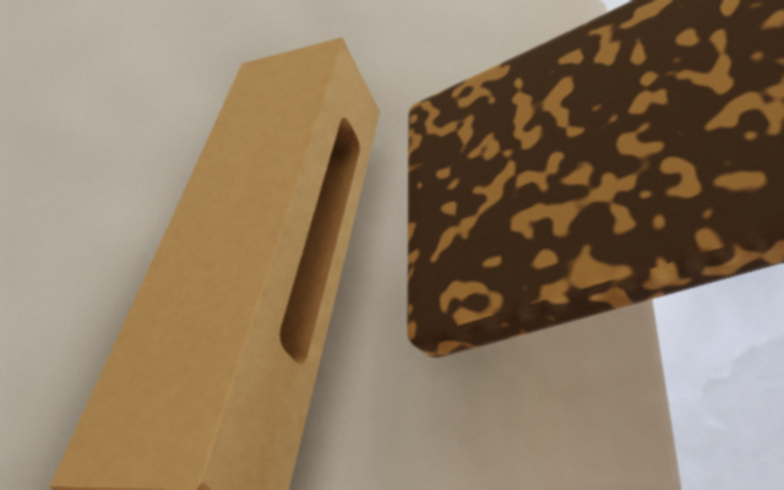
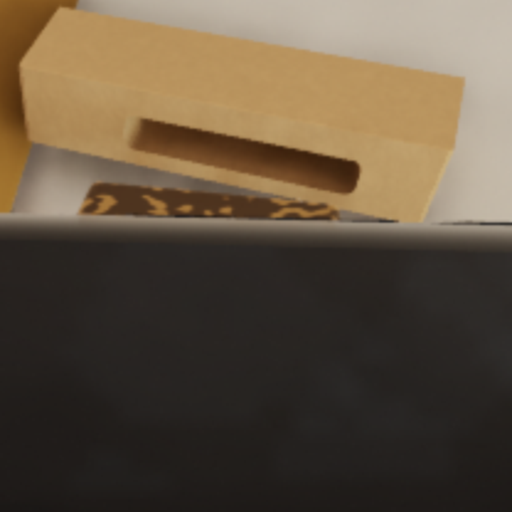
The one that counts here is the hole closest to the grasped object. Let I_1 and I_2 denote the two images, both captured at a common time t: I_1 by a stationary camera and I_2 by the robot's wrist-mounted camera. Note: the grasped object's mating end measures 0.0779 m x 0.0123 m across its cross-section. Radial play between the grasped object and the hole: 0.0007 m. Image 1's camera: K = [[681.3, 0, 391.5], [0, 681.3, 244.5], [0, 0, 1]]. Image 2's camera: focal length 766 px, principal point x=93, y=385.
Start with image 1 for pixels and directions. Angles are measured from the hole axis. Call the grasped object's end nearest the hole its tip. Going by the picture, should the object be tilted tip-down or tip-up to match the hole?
tip-up

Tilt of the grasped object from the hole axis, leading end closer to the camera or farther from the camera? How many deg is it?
farther, 4°

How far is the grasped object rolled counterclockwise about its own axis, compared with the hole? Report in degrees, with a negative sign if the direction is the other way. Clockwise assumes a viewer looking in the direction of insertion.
+4

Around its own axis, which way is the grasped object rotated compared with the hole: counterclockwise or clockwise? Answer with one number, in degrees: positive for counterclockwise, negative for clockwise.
+4
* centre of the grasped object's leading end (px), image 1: x=414, y=219
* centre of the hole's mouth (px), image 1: x=325, y=227
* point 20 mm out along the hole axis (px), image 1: x=393, y=218
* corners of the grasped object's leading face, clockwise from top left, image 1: x=404, y=106, x=423, y=129, x=426, y=362, x=401, y=342
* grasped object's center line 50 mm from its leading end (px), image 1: x=606, y=145
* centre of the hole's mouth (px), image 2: x=237, y=154
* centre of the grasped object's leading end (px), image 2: x=211, y=205
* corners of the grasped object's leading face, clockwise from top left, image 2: x=93, y=178, x=340, y=202, x=333, y=232, x=94, y=208
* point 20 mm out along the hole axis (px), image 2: x=221, y=193
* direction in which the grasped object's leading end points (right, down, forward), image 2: [0.24, -0.68, 0.69]
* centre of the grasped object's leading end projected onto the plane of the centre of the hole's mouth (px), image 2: x=232, y=153
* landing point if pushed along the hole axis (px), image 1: x=323, y=232

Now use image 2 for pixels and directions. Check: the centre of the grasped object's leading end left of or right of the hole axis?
left
